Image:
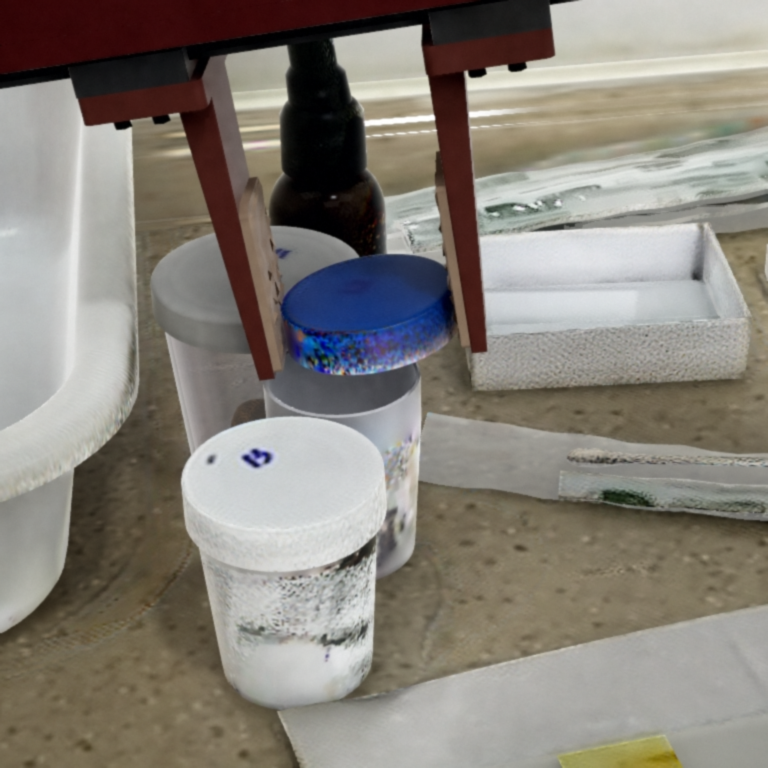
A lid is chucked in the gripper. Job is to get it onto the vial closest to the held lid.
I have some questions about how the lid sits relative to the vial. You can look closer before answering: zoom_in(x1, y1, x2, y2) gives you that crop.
zoom_in(230, 200, 580, 550)
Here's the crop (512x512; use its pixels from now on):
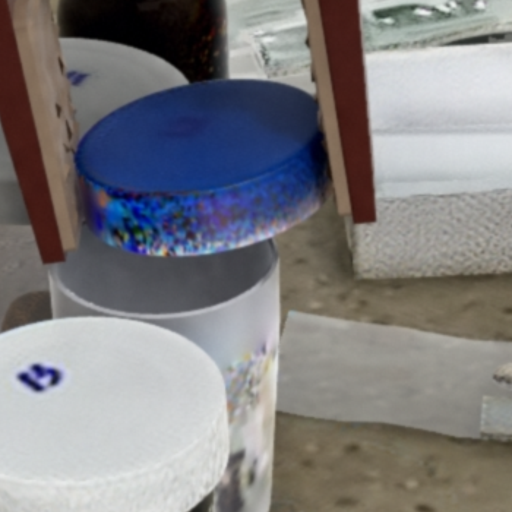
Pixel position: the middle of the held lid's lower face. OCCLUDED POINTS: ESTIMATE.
[210, 193]
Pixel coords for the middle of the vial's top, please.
[163, 255]
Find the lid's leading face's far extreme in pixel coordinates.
[207, 138]
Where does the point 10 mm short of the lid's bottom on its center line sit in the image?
[200, 136]
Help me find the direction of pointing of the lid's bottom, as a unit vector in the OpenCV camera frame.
[0.16, 0.86, 0.47]
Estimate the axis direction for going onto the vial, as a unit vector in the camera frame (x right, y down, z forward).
[0.03, 0.86, 0.52]
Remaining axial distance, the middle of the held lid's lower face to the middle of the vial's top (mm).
10.2 mm
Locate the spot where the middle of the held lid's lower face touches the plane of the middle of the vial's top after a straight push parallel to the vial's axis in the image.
[213, 249]
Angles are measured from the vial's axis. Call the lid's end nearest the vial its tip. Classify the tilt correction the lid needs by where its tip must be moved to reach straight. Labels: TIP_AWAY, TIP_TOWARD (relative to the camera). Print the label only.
TIP_AWAY
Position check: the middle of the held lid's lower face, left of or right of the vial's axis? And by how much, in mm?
right, 8.0 mm
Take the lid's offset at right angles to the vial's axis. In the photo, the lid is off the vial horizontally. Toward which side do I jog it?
The left side
